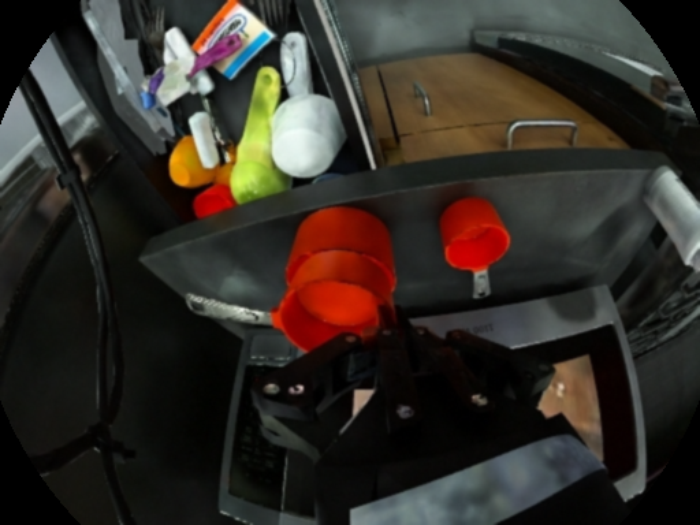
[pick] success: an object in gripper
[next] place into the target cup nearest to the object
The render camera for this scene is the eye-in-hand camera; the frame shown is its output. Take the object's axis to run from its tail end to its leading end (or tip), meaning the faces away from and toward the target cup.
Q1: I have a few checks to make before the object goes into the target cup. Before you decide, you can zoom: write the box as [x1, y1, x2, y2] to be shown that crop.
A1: [230, 140, 480, 390]
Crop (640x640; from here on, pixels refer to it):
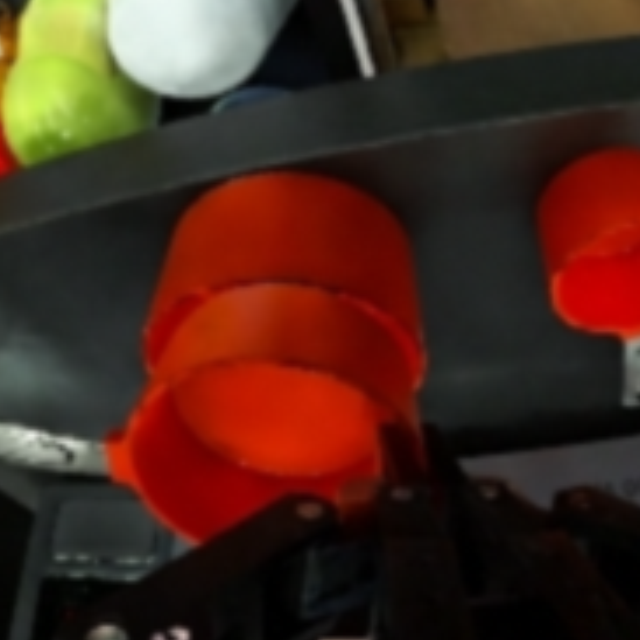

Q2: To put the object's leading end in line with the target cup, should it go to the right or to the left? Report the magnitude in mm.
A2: left, 1.6 mm

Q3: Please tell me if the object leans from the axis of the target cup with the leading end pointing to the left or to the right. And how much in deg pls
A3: right, 3°

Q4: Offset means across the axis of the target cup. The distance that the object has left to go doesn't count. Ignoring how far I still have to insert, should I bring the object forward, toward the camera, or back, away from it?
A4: I should bring it back.

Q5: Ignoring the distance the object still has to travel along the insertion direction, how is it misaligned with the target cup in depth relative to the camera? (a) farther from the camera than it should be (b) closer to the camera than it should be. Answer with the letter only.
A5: b

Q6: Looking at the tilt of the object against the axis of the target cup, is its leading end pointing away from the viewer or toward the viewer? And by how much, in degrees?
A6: away, 19°

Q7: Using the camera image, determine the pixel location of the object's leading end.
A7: (286, 389)

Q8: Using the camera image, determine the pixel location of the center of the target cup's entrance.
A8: (282, 370)

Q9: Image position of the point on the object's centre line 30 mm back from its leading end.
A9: (274, 467)

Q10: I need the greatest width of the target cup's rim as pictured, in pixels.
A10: 269 px

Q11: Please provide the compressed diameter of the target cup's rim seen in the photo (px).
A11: 145 px

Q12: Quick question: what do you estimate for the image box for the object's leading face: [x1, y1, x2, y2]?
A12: [164, 280, 412, 475]

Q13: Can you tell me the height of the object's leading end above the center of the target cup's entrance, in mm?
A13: 15.6 mm

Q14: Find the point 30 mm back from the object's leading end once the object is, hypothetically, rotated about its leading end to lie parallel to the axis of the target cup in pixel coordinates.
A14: (279, 489)

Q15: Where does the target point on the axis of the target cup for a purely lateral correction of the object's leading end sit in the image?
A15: (278, 414)

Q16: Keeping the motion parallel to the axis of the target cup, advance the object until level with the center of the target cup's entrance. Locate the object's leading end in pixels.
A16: (289, 343)
